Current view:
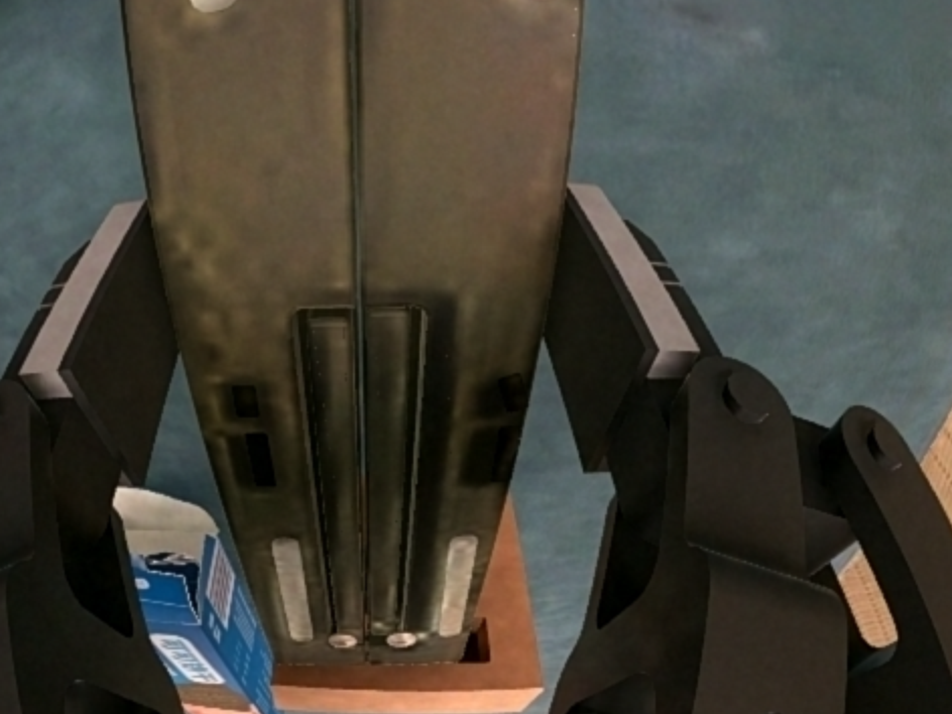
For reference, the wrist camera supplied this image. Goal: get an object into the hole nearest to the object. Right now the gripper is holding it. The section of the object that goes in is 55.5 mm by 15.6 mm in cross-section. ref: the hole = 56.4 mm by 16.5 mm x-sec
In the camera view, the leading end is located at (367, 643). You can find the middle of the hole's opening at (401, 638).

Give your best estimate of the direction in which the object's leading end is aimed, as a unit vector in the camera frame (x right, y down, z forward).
[0.02, 0.75, 0.66]

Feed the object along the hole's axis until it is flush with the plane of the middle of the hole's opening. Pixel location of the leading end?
(366, 647)

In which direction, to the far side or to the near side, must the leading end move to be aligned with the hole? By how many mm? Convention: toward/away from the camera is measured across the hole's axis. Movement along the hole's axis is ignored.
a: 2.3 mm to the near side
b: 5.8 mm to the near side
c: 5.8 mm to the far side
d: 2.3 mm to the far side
c

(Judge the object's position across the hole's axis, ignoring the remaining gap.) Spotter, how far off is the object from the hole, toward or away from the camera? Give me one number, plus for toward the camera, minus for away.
+5.8 mm

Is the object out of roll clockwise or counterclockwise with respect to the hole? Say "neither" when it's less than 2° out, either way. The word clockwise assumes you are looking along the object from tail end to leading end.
neither

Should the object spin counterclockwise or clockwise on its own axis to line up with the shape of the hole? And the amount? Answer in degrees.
1° clockwise

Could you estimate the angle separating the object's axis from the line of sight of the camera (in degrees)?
27

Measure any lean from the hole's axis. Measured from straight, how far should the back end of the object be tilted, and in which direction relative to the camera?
2°, toward the camera

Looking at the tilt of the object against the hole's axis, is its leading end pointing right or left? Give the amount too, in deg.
6° right

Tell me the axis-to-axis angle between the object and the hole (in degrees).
6
